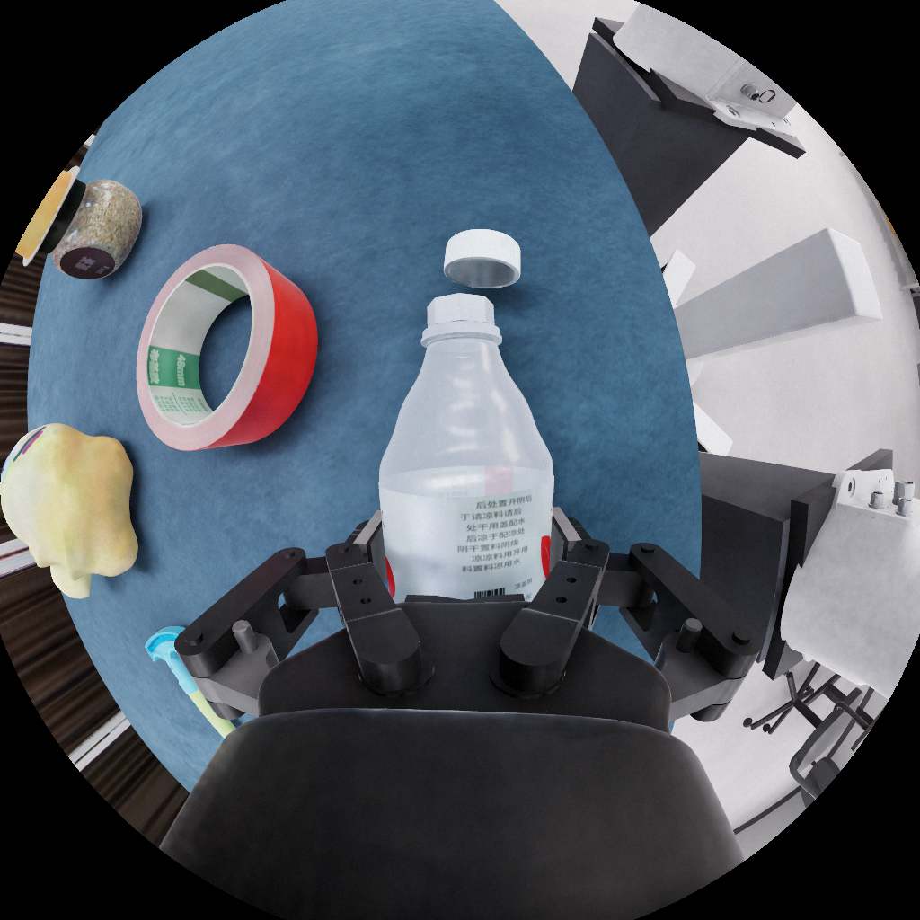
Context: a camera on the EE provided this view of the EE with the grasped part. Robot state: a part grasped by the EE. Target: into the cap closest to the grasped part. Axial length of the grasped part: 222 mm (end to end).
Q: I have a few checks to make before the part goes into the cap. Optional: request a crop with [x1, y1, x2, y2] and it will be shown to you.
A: [310, 200, 620, 510]
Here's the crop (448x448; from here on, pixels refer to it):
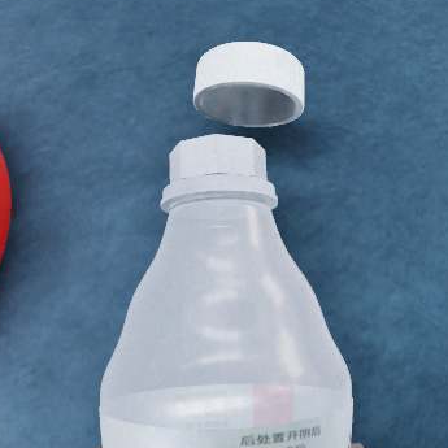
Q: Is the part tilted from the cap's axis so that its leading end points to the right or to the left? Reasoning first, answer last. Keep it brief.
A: Leading end at (217, 151)
50 mm back along its center line: (223, 329)
If it were straight, that would be at (203, 328)
The difference has a component of 19.2 px to the right
At about 3.71 px/mm, that's 19.2 / 3.71 = 5.2 mm
Its tail end leans asin(5.2 / 50) = 6° that way, so its leading end points to the left
=> left
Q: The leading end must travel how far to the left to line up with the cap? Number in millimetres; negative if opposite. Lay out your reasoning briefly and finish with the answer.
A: Leading end at (217, 151), cap at (248, 106)
Gap along the axis ≈ 15.4 mm
Pushed straight in, it lands at (221, 102)
Its miss has a component of 27.4 px to the left
Scale that way ≈ 3.51 px/mm
Offset = 27.4 / 3.51 = 7.8 mm
=> -7.8
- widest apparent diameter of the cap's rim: 97 px
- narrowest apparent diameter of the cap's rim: 40 px
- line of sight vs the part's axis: 70°
